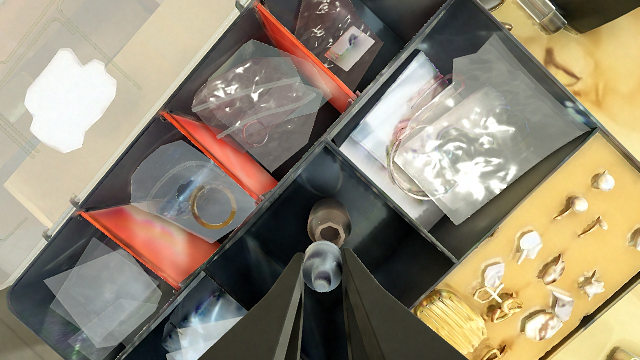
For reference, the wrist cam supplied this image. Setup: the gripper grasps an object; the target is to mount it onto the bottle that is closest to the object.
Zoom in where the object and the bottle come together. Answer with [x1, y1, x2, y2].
[280, 200, 400, 320]
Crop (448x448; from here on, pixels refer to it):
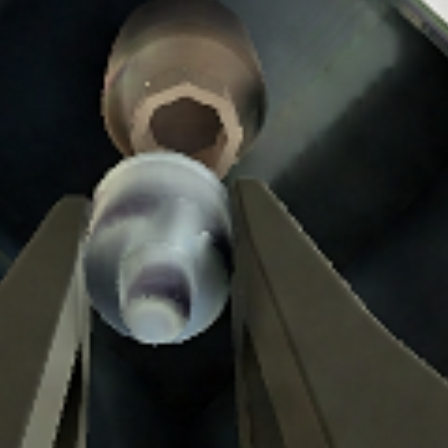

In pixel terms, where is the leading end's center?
[162, 222]

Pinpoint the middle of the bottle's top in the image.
[185, 138]

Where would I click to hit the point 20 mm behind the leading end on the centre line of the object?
[158, 306]

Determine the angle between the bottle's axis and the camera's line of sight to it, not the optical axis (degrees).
18°

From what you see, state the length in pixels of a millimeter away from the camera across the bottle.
8.5

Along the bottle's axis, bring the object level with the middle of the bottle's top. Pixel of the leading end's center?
[163, 213]

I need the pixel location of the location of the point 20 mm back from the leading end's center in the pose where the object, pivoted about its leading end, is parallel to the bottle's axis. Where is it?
[157, 307]

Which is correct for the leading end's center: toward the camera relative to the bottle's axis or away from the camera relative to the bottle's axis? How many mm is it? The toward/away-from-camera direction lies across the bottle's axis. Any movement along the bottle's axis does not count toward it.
Away, 9.1 mm

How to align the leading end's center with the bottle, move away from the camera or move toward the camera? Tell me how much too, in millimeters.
Toward, 9.1 mm
